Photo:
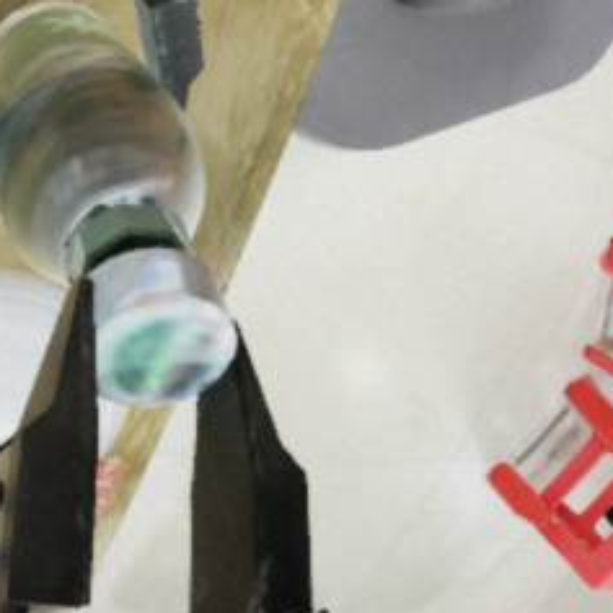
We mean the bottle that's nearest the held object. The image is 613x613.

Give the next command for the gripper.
Swing the held object's rear end 7° to the right and 9° toward the viewer, pivoting on its leading end. Move the held object 3.1 mm toward the viewer. Then push it straight on.
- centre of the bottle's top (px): (138, 282)
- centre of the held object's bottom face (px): (146, 305)
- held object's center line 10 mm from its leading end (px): (154, 342)
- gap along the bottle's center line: 3.9 mm
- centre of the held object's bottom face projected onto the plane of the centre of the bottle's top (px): (142, 294)
